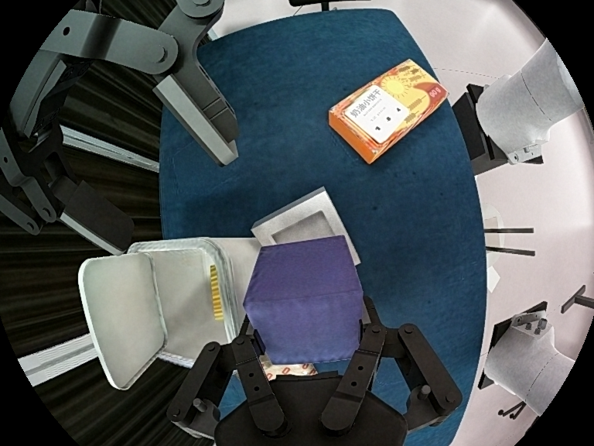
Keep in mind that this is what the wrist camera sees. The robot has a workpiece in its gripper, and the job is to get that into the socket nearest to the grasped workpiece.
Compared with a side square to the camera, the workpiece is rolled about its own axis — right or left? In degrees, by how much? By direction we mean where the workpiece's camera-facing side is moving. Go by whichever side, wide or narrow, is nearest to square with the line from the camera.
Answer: 7° left
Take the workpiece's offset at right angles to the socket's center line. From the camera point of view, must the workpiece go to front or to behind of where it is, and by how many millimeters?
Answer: To behind, 11.8 mm
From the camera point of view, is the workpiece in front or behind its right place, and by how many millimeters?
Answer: In front, 11.8 mm
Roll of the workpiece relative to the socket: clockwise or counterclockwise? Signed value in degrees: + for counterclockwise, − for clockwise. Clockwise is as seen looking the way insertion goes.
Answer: -19
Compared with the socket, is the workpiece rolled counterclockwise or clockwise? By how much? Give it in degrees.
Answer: 19° clockwise
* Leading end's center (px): (308, 274)
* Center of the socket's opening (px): (308, 248)
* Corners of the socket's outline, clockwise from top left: (267, 236), (321, 209), (347, 258), (297, 280)
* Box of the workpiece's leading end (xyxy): [261, 233, 348, 306]
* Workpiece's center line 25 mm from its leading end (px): (309, 293)
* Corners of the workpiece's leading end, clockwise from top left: (261, 245), (344, 233), (348, 297), (279, 306)
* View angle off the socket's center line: 30°
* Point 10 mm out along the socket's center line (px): (309, 252)
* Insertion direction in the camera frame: [0.02, -0.39, 0.92]
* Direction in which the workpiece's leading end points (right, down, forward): [0.03, -0.40, 0.92]
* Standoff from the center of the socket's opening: 68.7 mm
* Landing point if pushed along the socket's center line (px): (307, 239)
